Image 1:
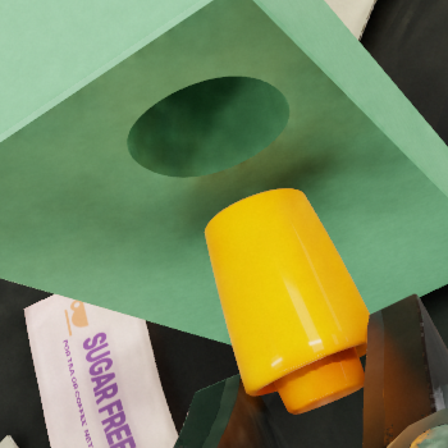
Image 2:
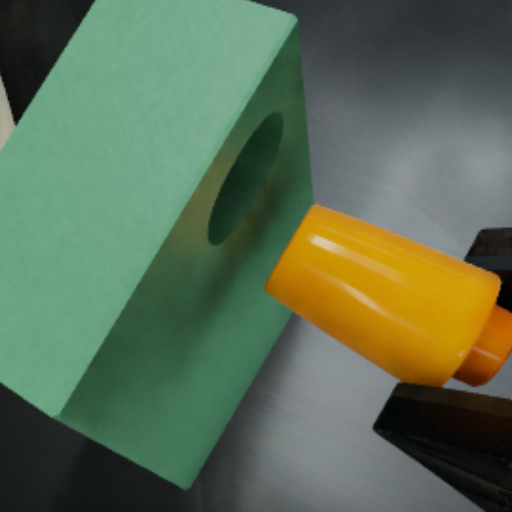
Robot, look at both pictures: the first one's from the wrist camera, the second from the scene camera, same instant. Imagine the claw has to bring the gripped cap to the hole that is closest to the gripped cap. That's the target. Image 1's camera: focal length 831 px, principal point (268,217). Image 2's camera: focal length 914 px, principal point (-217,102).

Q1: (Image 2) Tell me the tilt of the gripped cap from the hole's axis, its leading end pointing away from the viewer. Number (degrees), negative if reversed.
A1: -8
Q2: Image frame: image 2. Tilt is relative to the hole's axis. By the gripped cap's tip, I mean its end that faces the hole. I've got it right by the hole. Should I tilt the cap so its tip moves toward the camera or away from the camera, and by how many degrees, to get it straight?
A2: Tip away from the camera, 8°
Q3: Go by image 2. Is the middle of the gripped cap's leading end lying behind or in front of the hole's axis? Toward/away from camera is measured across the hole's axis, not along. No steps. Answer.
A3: Behind
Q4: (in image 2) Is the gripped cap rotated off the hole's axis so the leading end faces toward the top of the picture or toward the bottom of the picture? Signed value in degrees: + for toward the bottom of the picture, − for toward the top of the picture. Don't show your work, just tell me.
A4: -3
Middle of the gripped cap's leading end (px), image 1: (254,212)
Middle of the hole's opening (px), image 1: (210,130)
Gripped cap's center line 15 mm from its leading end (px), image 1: (293,311)
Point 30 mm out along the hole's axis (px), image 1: (280,344)
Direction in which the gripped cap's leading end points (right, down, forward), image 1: [-0.35, -0.88, 0.32]
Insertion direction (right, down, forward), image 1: [-0.29, -0.85, 0.45]
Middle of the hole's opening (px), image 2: (246,179)
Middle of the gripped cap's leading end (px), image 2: (287,246)
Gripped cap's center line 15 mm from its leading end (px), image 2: (396,302)
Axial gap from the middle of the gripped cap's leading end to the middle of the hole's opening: 6.5 mm
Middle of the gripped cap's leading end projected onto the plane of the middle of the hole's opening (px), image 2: (243,226)
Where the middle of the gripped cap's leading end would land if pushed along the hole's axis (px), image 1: (241,174)
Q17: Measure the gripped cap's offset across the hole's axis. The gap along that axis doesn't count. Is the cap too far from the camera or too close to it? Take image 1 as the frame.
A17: Too far from the camera, by 13.3 mm.
